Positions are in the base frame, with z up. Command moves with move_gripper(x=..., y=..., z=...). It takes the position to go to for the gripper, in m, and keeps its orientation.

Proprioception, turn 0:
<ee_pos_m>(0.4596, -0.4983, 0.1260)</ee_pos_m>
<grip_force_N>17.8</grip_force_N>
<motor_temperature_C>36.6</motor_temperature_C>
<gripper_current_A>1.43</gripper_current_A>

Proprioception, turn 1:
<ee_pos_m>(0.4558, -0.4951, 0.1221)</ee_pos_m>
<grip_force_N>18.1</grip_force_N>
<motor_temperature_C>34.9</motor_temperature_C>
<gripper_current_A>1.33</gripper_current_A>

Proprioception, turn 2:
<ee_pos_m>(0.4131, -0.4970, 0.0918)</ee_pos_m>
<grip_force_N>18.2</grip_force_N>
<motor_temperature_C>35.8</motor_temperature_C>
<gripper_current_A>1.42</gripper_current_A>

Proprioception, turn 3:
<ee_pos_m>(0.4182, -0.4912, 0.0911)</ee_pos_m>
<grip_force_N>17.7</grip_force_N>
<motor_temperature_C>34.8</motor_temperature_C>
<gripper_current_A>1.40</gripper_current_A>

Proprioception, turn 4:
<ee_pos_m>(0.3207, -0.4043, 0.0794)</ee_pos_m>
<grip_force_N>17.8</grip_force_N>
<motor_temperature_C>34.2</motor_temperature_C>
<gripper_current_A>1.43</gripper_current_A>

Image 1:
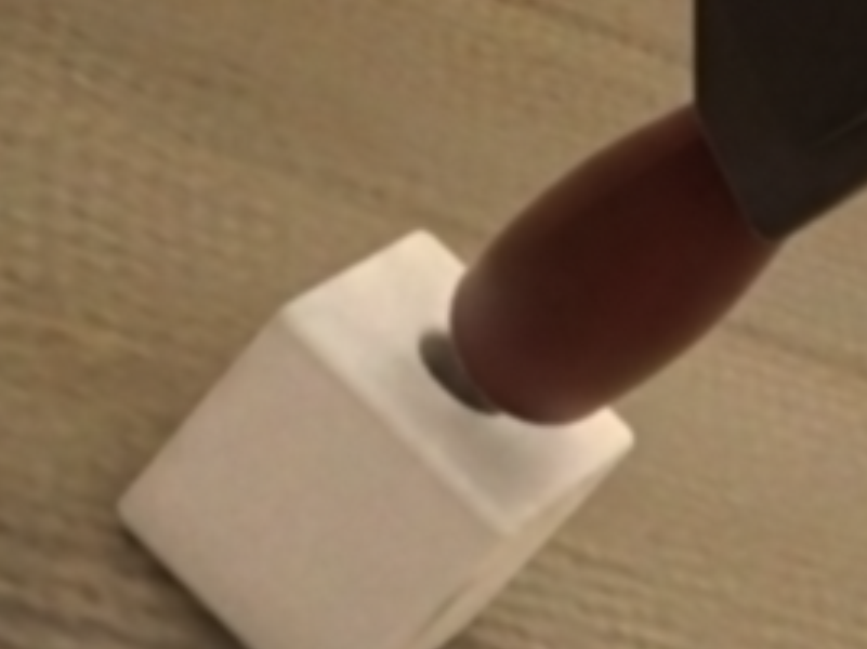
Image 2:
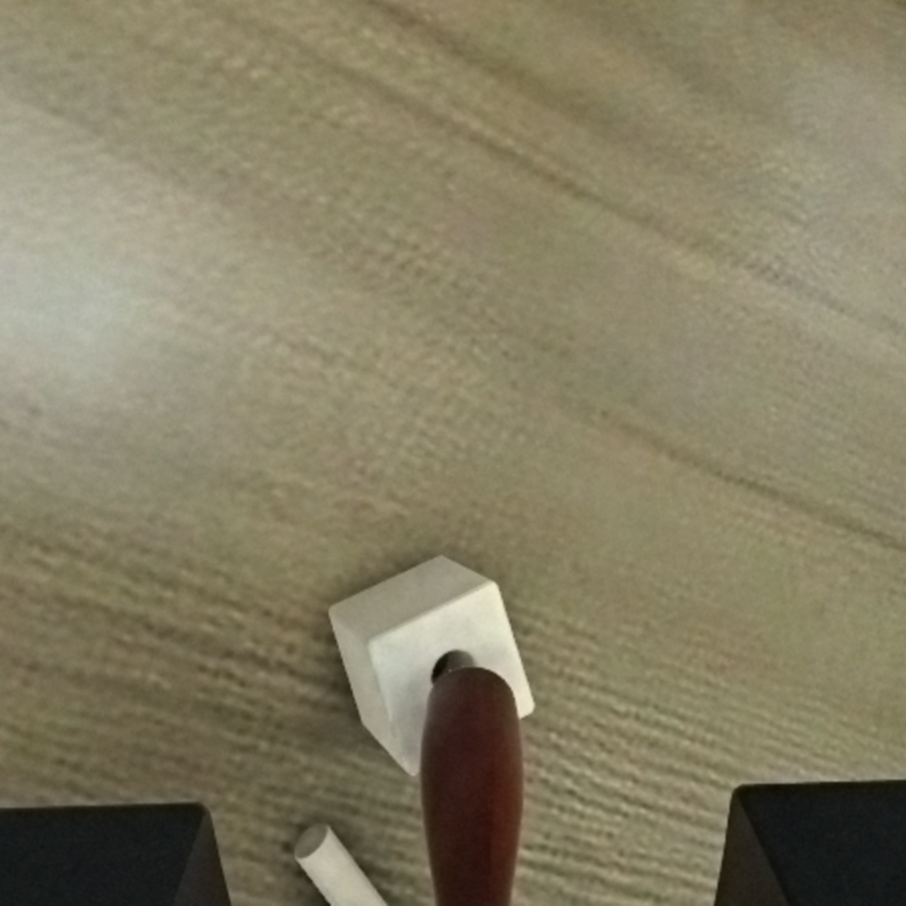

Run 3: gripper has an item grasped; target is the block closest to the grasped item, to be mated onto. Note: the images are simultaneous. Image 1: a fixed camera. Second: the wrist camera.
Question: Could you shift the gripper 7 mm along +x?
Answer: move_gripper(x=0.3277, y=-0.4043, z=0.0794)
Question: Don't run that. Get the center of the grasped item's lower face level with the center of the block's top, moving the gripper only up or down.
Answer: move_gripper(x=0.3207, y=-0.4043, z=0.0721)
